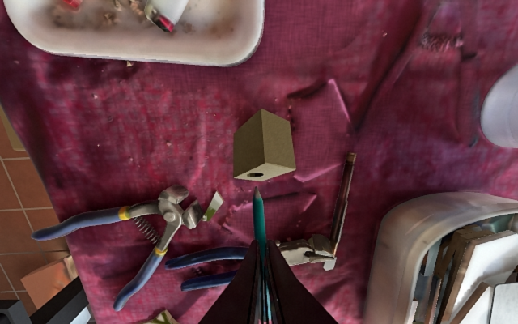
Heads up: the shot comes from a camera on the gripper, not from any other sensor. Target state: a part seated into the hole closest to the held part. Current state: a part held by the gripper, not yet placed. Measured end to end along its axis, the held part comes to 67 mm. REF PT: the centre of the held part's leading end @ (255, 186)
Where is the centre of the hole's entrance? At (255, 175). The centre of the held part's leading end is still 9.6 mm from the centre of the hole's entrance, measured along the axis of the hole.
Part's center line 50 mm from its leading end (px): (262, 277)
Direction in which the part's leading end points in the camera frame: [-0.07, -0.95, 0.29]
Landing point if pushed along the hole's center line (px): (255, 172)
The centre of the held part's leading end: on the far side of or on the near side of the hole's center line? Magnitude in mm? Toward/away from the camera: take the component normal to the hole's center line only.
Unclear from this view: somewhere between 12.0 mm to the near side and 0.0 mm. A closer look or another angle would help.
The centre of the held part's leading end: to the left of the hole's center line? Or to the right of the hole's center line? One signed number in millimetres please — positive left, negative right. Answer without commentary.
-0.2
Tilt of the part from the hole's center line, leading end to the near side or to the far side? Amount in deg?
Near side, 3.1°
